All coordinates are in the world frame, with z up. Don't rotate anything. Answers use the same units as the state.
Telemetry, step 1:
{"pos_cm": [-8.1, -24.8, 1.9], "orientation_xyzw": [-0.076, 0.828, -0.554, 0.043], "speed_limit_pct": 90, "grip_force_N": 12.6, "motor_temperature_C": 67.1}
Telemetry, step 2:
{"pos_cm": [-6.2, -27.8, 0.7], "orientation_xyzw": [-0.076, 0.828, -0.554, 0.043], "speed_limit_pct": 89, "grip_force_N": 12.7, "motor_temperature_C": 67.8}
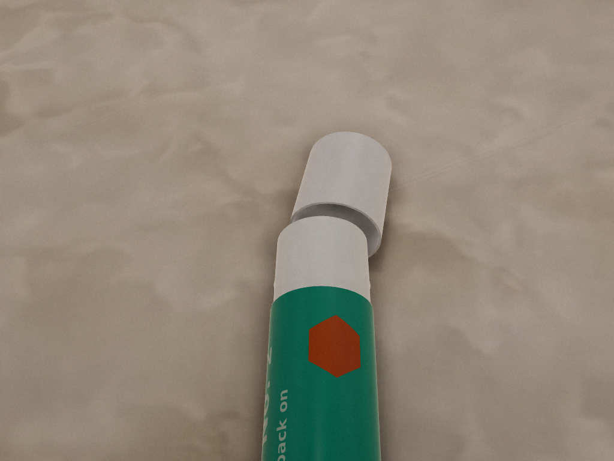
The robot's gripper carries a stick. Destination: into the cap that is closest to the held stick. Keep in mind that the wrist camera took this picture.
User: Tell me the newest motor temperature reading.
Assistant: 67.8 C

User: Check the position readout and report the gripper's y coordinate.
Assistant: -27.8 cm

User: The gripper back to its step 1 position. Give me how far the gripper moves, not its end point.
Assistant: [-1.9, 3.0, 1.2]
